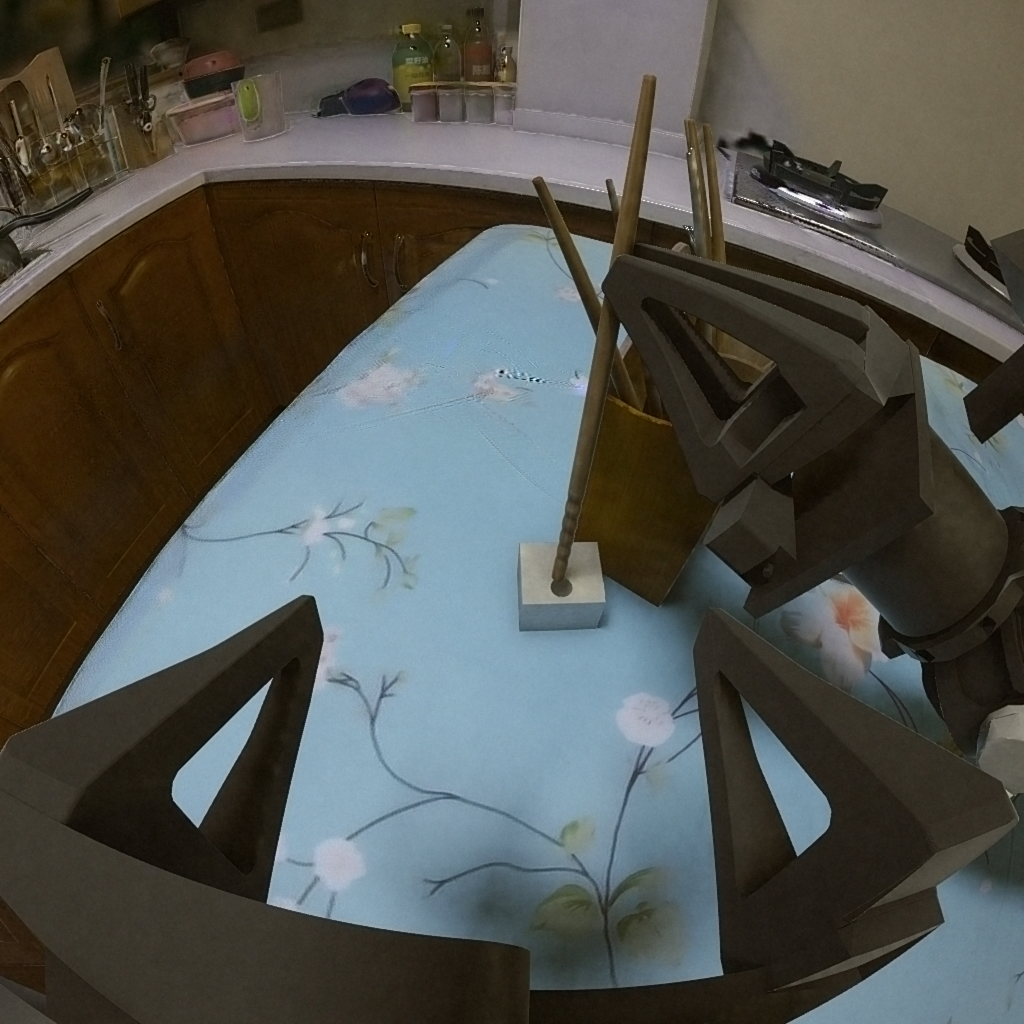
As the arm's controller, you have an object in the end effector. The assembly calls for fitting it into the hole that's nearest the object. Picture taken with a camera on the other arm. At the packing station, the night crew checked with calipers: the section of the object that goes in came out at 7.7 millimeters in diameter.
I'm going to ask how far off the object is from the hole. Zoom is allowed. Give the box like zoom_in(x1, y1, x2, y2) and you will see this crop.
zoom_in(510, 540, 610, 640)
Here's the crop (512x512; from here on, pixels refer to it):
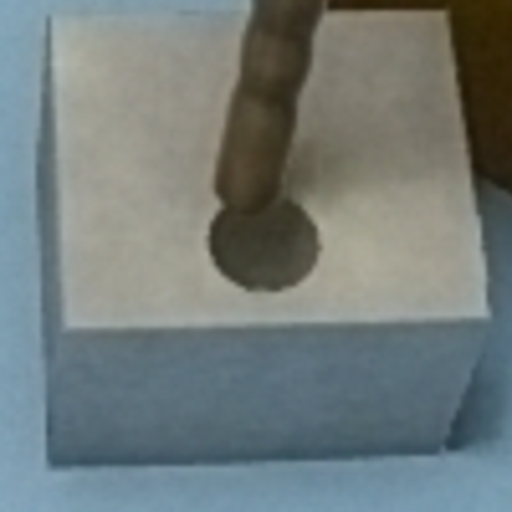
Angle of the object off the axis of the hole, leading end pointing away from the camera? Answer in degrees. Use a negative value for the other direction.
-4
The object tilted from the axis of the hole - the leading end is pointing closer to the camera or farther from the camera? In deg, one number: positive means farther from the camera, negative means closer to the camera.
-4
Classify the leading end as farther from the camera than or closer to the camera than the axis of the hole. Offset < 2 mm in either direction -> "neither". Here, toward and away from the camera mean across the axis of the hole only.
farther
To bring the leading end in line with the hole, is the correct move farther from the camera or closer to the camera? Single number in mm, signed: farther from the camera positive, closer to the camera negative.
-5
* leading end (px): [246, 188]
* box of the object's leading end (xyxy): [210, 158, 282, 218]
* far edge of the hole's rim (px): [274, 194]
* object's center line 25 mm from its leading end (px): [276, 50]
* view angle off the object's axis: 34°
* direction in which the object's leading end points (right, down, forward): [-0.05, 0.65, 0.76]
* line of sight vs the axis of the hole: 30°
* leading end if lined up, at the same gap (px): [265, 235]
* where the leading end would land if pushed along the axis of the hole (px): [245, 195]
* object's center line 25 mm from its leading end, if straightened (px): [271, 62]
